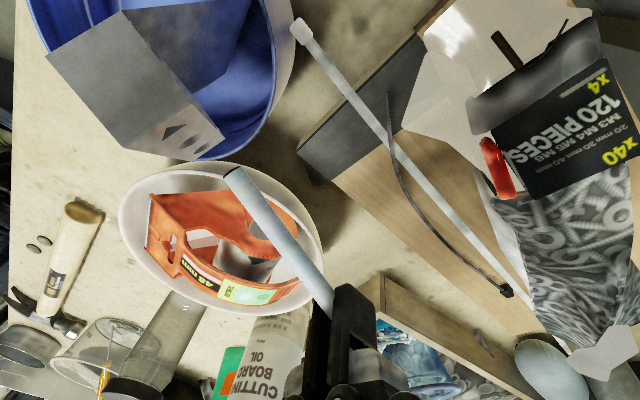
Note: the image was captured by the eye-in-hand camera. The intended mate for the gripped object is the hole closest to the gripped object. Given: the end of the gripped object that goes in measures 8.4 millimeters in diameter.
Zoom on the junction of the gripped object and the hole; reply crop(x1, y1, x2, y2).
crop(110, 50, 290, 230)
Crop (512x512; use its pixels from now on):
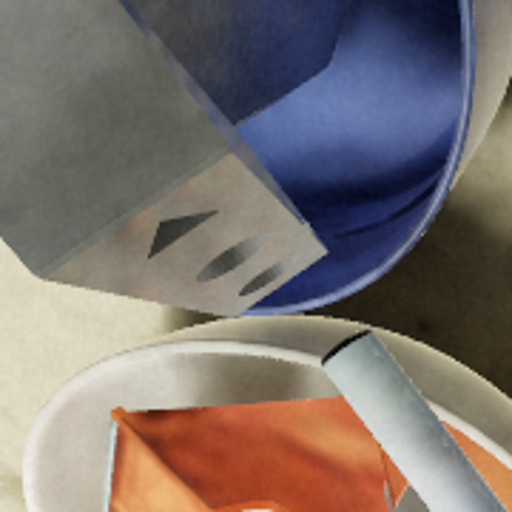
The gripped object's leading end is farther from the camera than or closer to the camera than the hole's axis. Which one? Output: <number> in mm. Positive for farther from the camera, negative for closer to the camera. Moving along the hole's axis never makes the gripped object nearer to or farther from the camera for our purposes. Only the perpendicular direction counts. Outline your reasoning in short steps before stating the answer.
Leading end at [344, 344], hole at [232, 258]
Gap along the axis ≈ 16.6 mm
Pushed straight in, it lands at [264, 241]
Its miss has a component of 3.6 px farther from the camera
Scale that way ≈ 1.79 px/mm
Offset = 3.6 / 1.79 = 2.0 mm
So: +2.0
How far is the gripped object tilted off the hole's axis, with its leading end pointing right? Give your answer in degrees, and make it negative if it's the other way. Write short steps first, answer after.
Leading end at [344, 344]
20 mm back along its center line: [433, 462]
If it were straight, that would be at [435, 460]
The difference has a component of 2.8 px left
At about 7.3 px/mm, that's 2.8 / 7.3 = 0.4 mm
Its rear end leans asin(0.4 / 20) = 1° that way, so its leading end points right
So: +1
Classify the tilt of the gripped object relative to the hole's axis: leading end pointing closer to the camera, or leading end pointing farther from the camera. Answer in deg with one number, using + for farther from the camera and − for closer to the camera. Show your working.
If it were straight, the gripped object would be seen about 86° from end-on
It's seen about 81° from end-on
Its rear end leans 86 - 81 = 5° closer to the camera, so its leading end points farther from the camera
So: +5
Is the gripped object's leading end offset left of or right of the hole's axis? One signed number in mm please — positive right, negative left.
+4.5
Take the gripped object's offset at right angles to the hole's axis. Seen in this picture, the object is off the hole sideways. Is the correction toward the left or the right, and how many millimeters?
Toward the left, 4.5 mm
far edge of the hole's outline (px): [239, 265]
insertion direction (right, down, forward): [-0.58, -0.79, -0.19]
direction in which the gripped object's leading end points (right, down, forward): [-0.58, -0.81, -0.11]
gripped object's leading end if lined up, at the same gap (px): [315, 363]
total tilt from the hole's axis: 5 degrees
